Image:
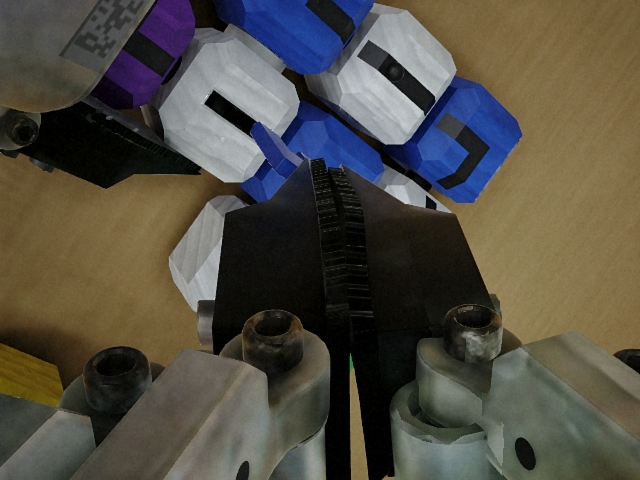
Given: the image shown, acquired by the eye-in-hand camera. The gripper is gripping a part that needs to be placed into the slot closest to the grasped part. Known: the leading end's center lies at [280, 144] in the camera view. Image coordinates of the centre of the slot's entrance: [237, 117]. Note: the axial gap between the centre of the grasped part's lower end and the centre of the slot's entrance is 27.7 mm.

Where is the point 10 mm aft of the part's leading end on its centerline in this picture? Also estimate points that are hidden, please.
[294, 162]

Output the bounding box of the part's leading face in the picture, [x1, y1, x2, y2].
[248, 118, 311, 168]

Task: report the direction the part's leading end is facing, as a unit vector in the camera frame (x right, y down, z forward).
[-0.29, -0.45, 0.84]

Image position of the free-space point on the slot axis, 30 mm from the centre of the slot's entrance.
[288, 153]

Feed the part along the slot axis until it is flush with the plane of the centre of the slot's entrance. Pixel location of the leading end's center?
[234, 112]

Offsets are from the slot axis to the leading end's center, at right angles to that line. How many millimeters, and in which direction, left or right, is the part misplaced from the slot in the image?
0.7 mm, left

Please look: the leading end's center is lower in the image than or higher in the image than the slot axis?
higher

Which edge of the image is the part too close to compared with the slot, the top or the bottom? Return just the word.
top

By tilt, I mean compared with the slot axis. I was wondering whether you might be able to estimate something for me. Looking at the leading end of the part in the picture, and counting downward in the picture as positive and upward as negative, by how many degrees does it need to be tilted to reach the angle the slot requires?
+4°

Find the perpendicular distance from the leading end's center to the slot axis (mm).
1.5 mm
